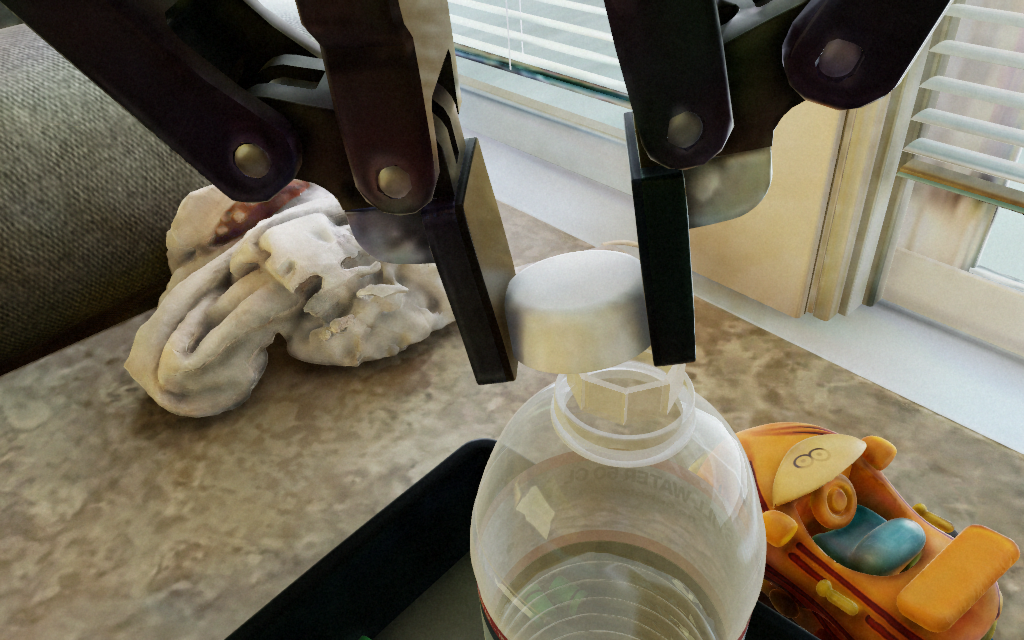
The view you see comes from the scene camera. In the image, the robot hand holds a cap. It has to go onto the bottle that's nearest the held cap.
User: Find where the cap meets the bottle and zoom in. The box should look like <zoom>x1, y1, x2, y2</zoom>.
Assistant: <zoom>430, 120, 770, 460</zoom>
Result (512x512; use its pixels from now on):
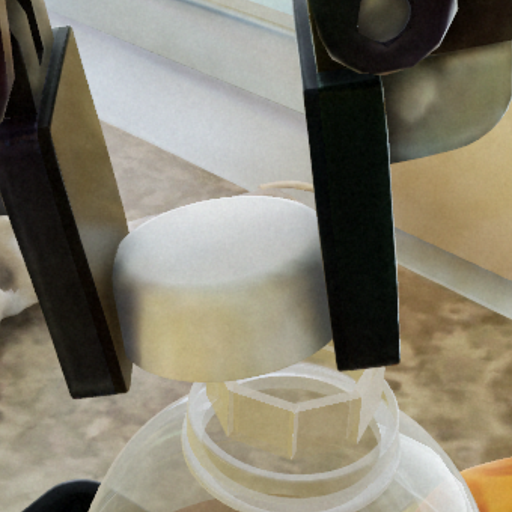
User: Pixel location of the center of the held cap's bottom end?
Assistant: (232, 321)
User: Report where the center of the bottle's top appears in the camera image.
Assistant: (295, 351)
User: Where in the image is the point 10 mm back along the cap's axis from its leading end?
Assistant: (219, 245)
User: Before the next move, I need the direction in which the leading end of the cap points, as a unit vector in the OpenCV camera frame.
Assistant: [0.19, 0.87, 0.45]
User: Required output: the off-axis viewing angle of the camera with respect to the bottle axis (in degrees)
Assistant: 50.0
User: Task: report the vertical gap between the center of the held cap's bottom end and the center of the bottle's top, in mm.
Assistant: 6
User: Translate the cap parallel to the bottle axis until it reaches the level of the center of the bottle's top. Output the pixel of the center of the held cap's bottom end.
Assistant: (231, 359)
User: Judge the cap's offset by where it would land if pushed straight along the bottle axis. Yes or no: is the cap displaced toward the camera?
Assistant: Yes
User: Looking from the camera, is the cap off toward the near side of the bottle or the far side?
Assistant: Near side
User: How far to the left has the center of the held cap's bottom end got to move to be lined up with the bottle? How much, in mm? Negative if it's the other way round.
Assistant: -8
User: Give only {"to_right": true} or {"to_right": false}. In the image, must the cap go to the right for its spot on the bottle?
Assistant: {"to_right": true}
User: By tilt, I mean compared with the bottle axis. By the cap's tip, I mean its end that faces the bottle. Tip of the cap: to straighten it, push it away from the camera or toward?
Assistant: Away
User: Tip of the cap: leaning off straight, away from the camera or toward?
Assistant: Toward
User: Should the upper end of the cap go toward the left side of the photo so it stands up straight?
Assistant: No
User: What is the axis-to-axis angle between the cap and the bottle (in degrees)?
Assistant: 13.3
